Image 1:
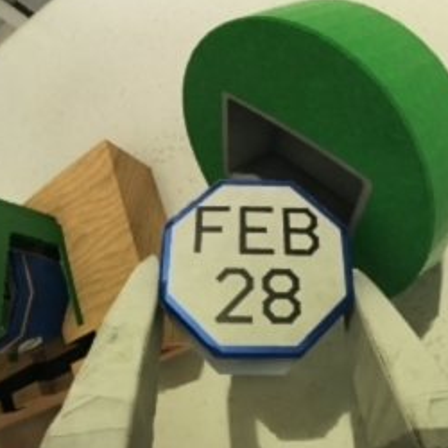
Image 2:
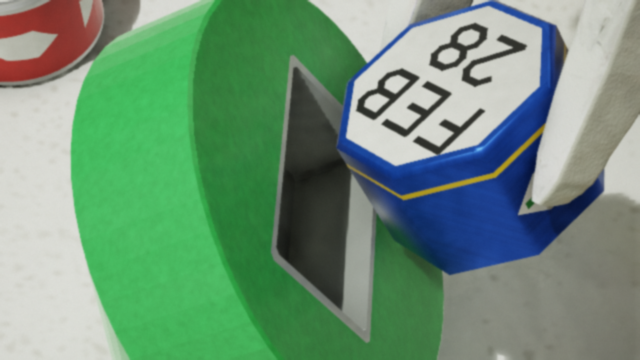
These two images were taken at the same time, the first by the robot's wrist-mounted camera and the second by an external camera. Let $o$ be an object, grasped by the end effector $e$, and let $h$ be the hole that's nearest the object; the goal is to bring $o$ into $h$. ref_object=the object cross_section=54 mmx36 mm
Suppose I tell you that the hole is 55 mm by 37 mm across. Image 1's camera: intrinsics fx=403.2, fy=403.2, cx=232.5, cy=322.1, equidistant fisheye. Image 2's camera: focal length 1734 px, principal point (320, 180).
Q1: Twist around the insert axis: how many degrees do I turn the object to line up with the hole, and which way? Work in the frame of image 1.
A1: 7°, counterclockwise

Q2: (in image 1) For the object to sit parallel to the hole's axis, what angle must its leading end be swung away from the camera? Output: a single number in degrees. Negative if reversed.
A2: 6

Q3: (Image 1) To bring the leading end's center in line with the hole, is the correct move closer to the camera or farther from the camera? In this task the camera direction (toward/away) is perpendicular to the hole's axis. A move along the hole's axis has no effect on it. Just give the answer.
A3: Closer

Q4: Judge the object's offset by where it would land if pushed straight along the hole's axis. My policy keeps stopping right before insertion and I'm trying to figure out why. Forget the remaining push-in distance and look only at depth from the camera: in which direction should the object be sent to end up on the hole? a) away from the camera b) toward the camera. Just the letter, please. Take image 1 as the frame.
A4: b

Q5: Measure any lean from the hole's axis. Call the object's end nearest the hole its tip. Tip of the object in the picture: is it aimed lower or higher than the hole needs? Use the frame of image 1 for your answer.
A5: higher
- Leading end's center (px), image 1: (310, 230)
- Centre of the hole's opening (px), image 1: (284, 175)
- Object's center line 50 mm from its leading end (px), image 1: (200, 331)
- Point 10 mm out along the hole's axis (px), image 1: (263, 190)
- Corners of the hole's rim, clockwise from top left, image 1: (227, 96), (364, 182), (337, 256), (227, 174)
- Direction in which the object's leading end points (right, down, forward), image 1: [0.71, -0.68, 0.18]
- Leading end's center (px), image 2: (370, 162)
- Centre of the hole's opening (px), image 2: (329, 196)
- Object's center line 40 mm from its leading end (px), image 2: (524, 123)
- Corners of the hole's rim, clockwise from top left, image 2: (293, 63), (376, 149), (366, 333), (275, 251)
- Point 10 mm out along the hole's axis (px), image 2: (365, 184)
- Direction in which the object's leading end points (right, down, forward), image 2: [-0.89, 0.23, 0.38]
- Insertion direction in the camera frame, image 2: [-0.83, 0.30, 0.47]
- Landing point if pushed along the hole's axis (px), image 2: (358, 167)
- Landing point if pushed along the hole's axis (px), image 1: (317, 224)

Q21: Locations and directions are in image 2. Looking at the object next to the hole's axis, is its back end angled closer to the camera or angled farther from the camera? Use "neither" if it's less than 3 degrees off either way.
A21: Farther

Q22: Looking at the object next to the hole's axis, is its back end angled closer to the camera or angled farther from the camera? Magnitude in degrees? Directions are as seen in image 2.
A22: Farther, 5 degrees

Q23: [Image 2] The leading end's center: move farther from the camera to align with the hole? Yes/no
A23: No

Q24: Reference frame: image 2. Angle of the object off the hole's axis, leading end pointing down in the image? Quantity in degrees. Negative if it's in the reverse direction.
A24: -5

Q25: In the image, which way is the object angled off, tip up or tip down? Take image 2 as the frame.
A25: Tip up
